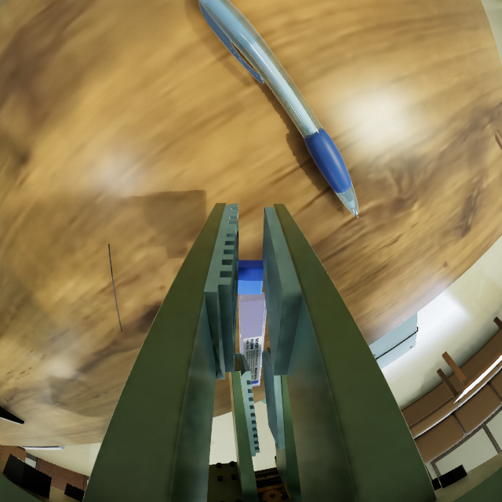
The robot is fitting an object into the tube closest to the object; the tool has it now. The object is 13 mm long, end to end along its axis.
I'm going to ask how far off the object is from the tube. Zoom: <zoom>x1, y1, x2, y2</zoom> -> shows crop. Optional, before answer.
<zoom>210, 230, 310, 330</zoom>
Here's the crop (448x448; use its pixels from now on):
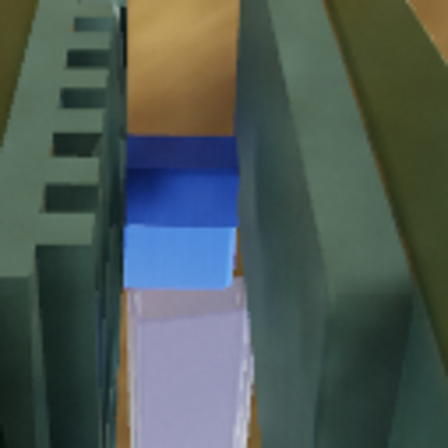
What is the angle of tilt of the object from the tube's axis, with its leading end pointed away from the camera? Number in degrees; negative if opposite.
+2.5
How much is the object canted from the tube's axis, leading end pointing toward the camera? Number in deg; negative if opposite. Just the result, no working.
-2.5
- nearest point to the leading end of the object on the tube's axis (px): (193, 262)
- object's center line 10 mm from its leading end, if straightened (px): (174, 176)
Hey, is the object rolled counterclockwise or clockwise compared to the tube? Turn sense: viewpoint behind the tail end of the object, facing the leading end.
clockwise
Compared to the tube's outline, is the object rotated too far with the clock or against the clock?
with
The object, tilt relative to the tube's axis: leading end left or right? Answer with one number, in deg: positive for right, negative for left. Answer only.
-0.4
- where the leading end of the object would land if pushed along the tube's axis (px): (173, 313)
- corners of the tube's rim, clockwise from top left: (133, 291), (242, 279), (252, 307), (139, 321)
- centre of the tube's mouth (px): (192, 299)
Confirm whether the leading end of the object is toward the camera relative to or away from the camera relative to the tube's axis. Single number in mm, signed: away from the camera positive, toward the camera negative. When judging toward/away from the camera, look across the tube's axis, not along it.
-2
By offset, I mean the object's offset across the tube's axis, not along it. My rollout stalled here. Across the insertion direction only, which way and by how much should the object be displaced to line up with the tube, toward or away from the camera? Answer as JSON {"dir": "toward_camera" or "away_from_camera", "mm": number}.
{"dir": "away_from_camera", "mm": 2}
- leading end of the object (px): (173, 275)
